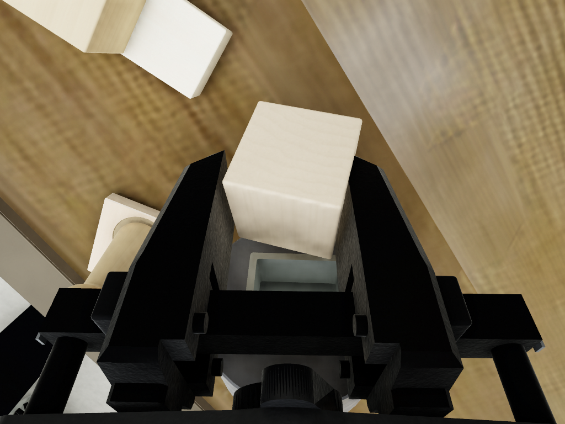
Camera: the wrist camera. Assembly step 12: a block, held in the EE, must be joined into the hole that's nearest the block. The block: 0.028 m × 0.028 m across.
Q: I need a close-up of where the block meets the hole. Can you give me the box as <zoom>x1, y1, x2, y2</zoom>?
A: <zoom>140, 60, 470, 390</zoom>
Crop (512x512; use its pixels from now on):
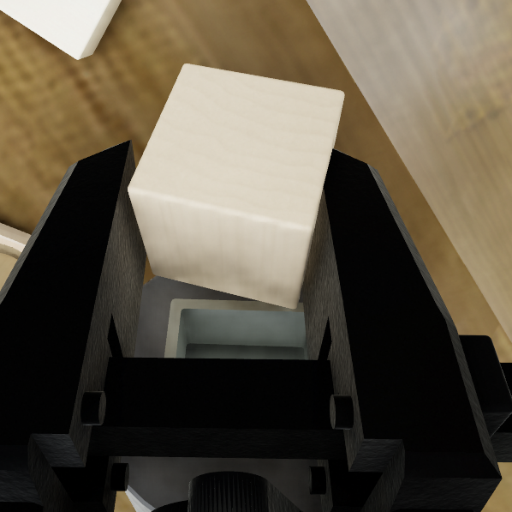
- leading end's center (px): x=241, y=231
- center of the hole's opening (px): x=243, y=370
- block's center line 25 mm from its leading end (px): x=241, y=149
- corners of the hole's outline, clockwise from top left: x=181, y=308, x=310, y=312, x=317, y=443, x=167, y=437
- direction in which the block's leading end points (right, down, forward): [0.04, 0.52, 0.86]
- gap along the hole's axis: 25.2 mm
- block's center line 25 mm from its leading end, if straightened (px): x=242, y=134
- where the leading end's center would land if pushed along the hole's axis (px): x=241, y=299

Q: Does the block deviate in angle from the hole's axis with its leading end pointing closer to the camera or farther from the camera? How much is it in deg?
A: farther, 8°

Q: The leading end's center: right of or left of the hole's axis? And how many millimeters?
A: left, 0.7 mm

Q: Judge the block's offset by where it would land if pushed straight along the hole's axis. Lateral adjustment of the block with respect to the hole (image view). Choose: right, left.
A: Right

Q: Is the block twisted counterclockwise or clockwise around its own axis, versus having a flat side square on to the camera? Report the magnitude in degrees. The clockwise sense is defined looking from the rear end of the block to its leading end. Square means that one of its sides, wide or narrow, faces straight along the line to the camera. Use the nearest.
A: clockwise, 15°

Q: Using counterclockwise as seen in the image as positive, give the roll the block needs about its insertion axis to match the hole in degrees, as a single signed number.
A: 13

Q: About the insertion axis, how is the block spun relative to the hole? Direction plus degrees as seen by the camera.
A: CW 13°

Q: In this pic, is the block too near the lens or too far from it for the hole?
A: Too far

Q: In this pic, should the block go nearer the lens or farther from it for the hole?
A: Nearer

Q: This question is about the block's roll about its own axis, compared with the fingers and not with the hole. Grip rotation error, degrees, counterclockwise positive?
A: -15°
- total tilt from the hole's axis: 8°
